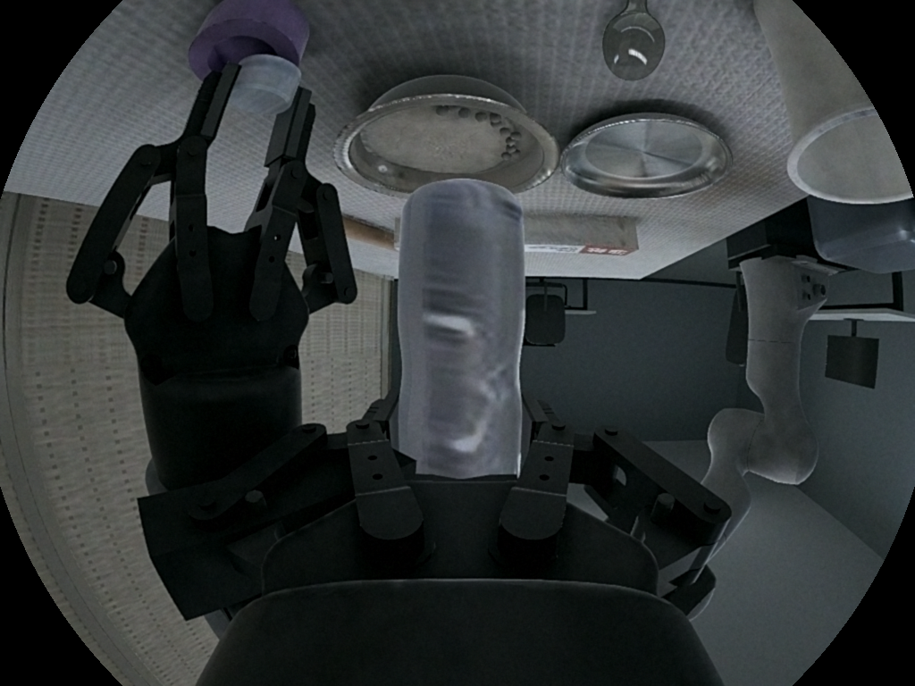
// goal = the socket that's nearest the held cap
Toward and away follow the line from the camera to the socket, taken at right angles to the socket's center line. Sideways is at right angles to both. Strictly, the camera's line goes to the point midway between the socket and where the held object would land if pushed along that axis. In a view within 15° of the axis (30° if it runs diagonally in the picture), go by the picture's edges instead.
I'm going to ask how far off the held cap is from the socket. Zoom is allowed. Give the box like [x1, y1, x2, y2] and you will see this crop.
[160, 0, 380, 220]
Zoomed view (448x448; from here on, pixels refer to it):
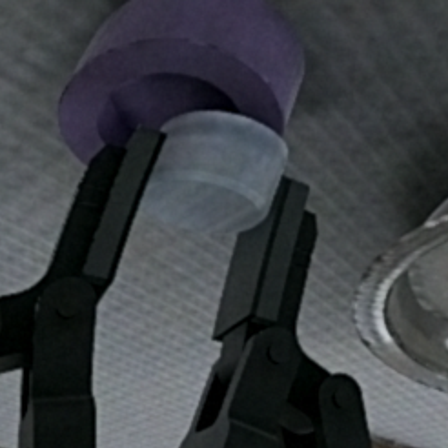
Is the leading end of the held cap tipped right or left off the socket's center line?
Right
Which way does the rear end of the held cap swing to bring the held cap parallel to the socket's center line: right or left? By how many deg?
Right, 2°
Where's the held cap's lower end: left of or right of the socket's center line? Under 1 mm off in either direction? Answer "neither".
Right
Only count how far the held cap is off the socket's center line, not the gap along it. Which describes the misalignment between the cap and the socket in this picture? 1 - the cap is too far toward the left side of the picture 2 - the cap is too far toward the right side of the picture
2
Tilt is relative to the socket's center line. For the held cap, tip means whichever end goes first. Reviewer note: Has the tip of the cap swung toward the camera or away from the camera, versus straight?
The tip has swung 13° toward the camera.
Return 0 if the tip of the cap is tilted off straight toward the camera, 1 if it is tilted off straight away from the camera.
0
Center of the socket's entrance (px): [167, 125]
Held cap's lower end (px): [223, 146]
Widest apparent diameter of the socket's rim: 145 px
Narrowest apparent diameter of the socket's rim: 98 px
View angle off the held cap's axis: 62°
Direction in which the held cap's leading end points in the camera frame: [0.19, -0.96, -0.20]
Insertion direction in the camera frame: [0.01, -1.00, -0.07]
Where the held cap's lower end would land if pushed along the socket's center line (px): [226, 135]
